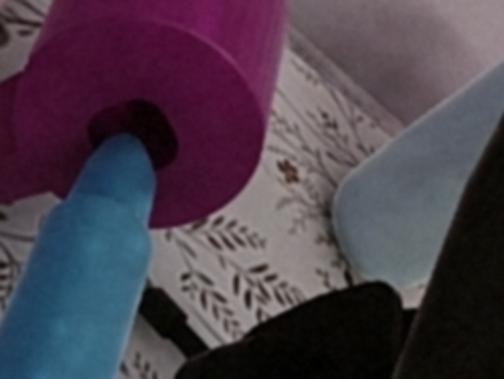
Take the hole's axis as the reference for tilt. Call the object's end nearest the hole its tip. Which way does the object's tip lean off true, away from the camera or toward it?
Away
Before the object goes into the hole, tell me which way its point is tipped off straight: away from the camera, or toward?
Away
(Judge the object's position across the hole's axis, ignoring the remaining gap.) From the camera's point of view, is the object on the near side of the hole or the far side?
The far side.
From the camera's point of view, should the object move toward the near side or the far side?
Toward the near side.
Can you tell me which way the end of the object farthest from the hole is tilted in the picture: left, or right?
Left
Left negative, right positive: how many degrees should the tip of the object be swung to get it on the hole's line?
-2°
